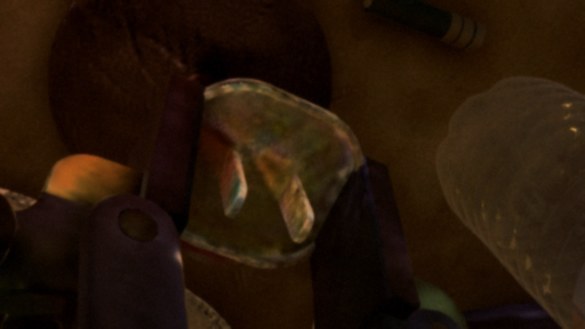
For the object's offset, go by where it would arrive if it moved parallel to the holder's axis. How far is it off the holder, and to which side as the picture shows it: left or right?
7.8 mm to the right
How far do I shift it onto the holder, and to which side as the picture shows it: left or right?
7.8 mm to the left
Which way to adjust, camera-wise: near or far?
Far.
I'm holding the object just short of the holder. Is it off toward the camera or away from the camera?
It's off toward the camera.
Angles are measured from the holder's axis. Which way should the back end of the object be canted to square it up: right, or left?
It should be canted right.
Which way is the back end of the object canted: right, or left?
It's canted left.
